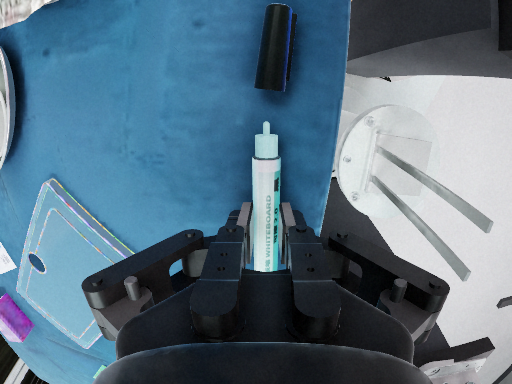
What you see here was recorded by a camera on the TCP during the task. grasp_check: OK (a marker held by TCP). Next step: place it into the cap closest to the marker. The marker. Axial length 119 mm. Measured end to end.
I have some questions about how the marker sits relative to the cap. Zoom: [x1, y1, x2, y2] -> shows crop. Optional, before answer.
[210, 60, 360, 210]
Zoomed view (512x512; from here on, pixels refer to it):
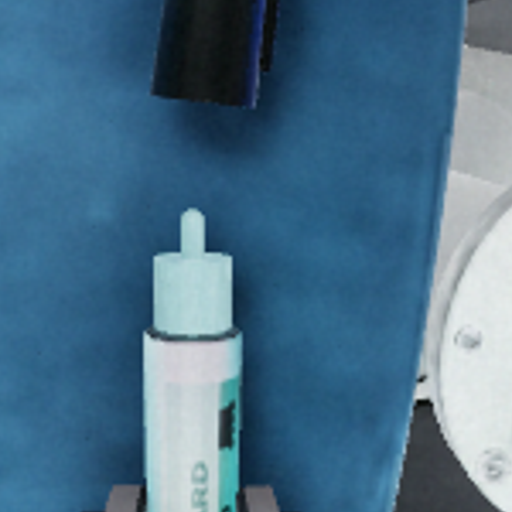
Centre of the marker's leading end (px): (192, 209)
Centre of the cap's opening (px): (202, 102)
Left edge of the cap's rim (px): (156, 97)
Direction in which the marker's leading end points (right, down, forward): [-0.01, -0.93, -0.36]
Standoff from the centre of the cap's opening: 1.72 cm
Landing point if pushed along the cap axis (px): (205, 102)
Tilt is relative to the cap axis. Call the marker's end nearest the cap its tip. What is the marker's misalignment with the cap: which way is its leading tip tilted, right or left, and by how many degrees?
Left, 7 degrees
